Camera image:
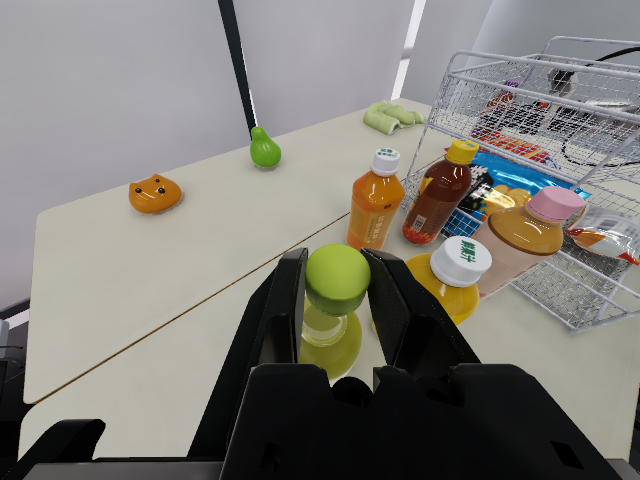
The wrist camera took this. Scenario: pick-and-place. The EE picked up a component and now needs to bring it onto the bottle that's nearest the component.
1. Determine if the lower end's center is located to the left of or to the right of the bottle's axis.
Right
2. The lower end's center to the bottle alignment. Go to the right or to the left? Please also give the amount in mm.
5.8 mm left
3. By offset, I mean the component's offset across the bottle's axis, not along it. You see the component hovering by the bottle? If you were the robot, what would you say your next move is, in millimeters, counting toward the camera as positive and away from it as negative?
+4.4 mm
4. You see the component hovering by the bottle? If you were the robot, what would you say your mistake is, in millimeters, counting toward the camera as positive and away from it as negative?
-4.4 mm
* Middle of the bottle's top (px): [322, 308]
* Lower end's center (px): [334, 287]
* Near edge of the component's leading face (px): [333, 317]
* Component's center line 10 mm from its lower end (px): [336, 277]
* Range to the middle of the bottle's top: 11.7 cm
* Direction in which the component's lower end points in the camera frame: [-0.01, 0.64, 0.77]
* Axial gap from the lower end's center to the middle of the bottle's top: 17.4 mm
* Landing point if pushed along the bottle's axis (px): [333, 301]
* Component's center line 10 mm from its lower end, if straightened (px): [336, 277]
